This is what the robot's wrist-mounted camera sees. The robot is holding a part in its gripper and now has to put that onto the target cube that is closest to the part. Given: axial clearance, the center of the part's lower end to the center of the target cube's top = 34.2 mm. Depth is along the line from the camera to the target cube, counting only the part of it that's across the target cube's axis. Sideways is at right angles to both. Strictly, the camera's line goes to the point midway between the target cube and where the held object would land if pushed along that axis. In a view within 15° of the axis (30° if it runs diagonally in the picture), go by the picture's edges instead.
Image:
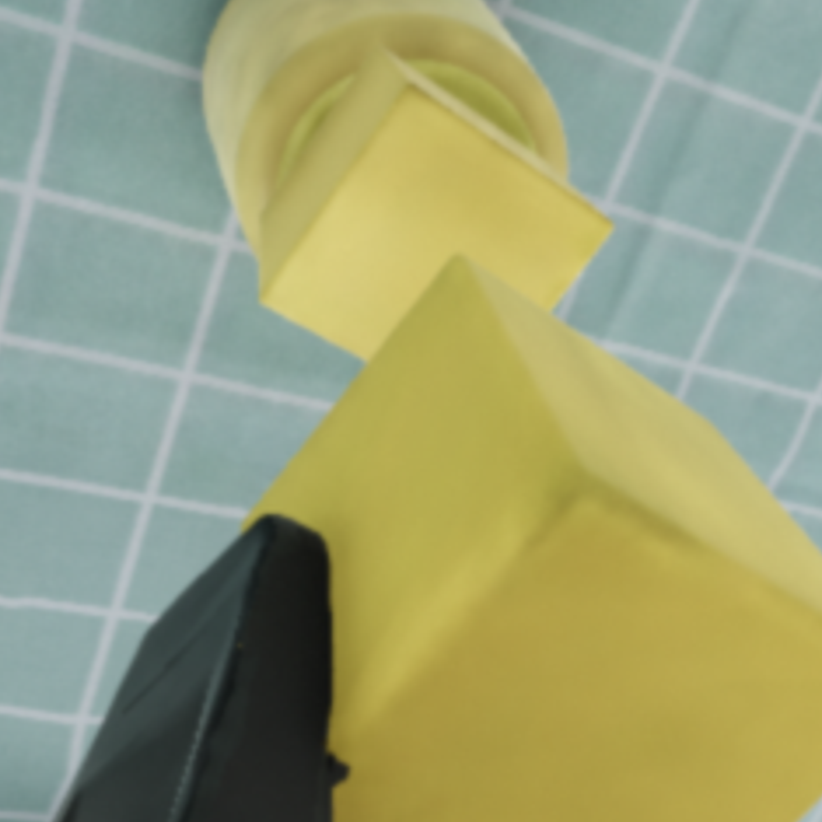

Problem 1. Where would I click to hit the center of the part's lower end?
[484, 471]
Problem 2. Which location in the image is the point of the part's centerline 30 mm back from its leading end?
[580, 720]
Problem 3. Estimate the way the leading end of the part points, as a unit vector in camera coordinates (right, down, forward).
[-0.21, -0.35, 0.91]
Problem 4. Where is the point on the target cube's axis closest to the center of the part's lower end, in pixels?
[507, 391]
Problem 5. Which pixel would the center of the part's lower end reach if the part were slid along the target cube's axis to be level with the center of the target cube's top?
[427, 326]
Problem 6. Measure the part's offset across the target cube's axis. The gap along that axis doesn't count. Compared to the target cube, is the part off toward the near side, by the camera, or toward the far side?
Toward the far side, 7.4 mm.
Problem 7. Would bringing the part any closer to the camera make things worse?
No
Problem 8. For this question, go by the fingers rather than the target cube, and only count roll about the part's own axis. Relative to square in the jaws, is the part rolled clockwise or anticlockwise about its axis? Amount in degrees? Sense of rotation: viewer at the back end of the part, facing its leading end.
Clockwise, 1 degree
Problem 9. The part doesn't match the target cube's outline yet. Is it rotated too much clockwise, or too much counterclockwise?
It's rotated too much clockwise.
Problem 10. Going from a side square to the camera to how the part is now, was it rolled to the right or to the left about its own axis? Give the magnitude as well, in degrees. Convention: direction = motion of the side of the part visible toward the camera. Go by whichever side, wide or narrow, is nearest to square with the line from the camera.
Left, 34 degrees
